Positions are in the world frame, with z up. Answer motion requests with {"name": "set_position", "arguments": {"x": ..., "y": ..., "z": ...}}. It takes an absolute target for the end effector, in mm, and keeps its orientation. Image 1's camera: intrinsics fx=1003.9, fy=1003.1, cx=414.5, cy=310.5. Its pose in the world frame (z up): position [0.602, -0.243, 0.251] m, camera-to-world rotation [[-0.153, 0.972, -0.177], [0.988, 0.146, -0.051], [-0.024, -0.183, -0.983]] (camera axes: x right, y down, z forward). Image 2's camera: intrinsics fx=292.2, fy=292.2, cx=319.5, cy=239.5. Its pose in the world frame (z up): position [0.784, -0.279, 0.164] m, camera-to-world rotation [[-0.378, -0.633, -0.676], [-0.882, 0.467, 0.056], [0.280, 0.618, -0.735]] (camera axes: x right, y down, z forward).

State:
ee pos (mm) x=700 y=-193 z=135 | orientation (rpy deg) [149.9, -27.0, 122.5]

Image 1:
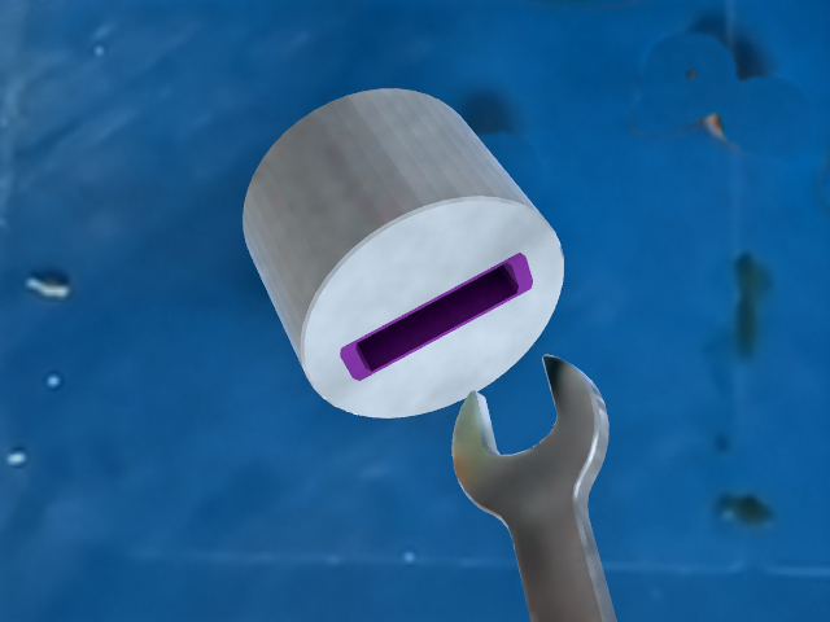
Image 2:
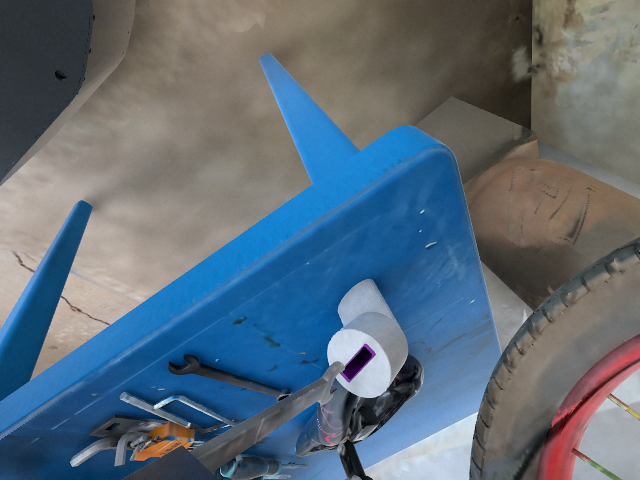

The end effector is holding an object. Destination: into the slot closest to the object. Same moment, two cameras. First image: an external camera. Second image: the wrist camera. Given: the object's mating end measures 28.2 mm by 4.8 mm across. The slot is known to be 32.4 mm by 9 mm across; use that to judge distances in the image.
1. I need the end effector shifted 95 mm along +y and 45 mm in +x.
{"name": "set_position", "arguments": {"x": 745, "y": -98, "z": 135}}
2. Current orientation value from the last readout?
[149.9, -27.0, 122.5]
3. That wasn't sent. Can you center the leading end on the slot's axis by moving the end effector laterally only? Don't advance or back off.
{"name": "set_position", "arguments": {"x": 702, "y": -198, "z": 137}}
